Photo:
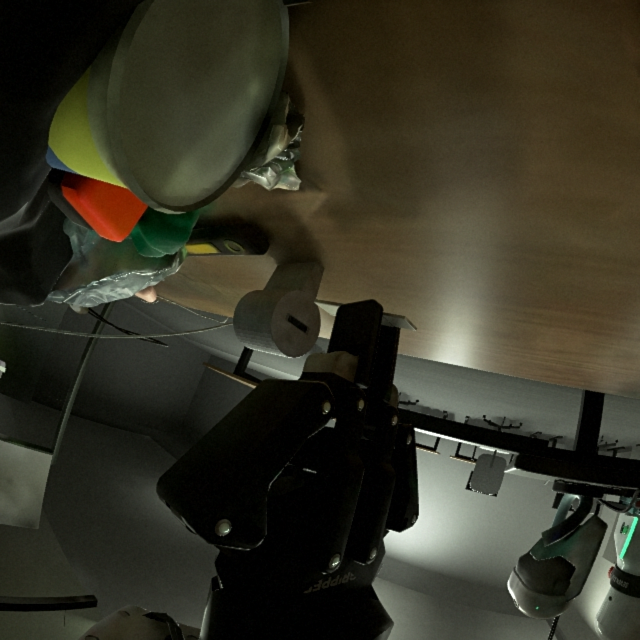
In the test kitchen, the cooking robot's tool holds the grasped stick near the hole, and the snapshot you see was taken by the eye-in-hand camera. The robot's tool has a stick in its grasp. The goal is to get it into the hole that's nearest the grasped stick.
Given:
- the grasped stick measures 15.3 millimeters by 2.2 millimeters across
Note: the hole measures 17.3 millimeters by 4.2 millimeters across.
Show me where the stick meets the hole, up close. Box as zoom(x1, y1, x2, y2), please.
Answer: zoom(230, 200, 440, 410)
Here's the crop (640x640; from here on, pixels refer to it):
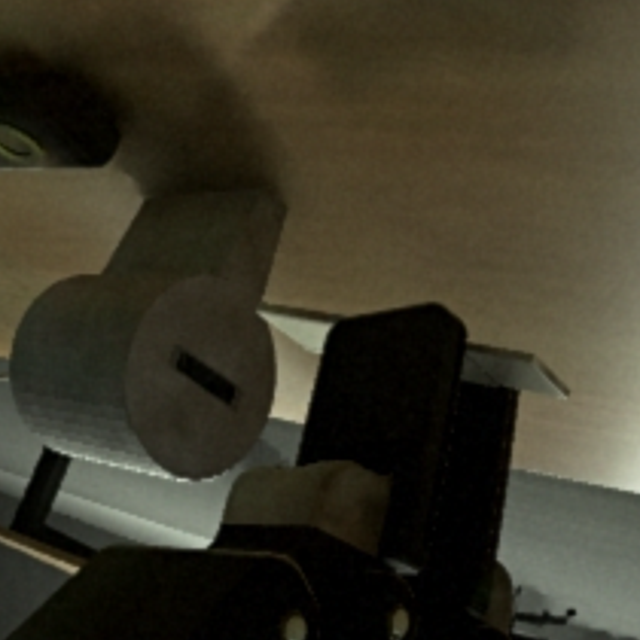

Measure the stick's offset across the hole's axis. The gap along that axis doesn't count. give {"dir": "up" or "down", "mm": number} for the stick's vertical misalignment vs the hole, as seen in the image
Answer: {"dir": "up", "mm": 11}

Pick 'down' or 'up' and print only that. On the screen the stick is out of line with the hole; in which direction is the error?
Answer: up

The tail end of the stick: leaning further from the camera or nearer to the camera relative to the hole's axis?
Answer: nearer

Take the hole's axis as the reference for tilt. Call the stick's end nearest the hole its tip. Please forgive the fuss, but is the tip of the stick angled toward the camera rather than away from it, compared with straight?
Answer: No

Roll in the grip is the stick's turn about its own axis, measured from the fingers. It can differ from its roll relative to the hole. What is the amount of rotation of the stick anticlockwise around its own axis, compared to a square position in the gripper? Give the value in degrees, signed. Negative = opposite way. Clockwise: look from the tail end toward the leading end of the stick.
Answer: 1

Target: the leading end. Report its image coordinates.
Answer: (283, 326)

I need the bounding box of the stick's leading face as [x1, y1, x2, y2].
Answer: [252, 299, 312, 351]

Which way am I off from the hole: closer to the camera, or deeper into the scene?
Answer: Closer to the camera.

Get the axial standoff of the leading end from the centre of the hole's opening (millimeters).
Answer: 25

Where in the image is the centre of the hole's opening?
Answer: (206, 378)

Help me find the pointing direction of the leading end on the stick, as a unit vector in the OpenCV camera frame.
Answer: [-0.65, -0.16, 0.75]

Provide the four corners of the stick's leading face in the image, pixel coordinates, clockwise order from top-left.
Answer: (258, 299), (312, 340), (307, 351), (252, 311)

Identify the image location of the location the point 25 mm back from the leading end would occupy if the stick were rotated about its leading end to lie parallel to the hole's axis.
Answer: (400, 332)

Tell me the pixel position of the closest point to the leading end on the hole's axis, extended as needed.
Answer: (302, 388)

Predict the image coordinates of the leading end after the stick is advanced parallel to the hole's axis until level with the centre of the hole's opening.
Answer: (186, 321)
